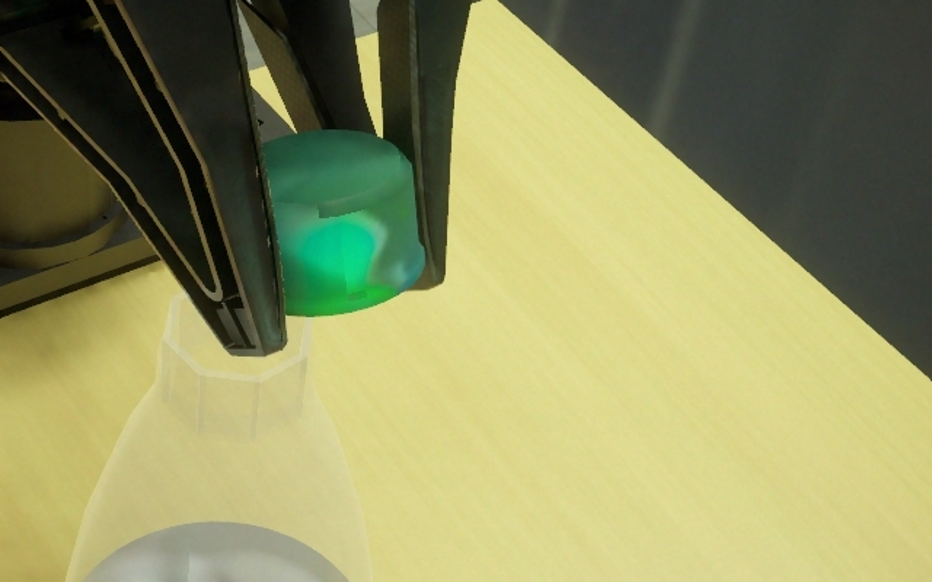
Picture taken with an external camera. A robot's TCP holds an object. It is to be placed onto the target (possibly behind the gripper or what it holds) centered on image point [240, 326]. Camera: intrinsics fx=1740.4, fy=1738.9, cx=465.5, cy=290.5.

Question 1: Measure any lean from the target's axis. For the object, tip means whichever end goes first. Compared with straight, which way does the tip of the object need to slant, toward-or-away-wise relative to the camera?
Away from the camera
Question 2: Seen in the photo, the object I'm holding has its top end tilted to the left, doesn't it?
Yes
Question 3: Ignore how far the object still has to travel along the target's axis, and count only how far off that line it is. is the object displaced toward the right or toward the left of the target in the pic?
toward the right
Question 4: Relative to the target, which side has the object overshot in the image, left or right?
Right
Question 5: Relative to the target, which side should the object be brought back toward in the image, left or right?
Left
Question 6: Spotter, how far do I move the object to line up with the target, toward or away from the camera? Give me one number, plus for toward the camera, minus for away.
+9.7 mm
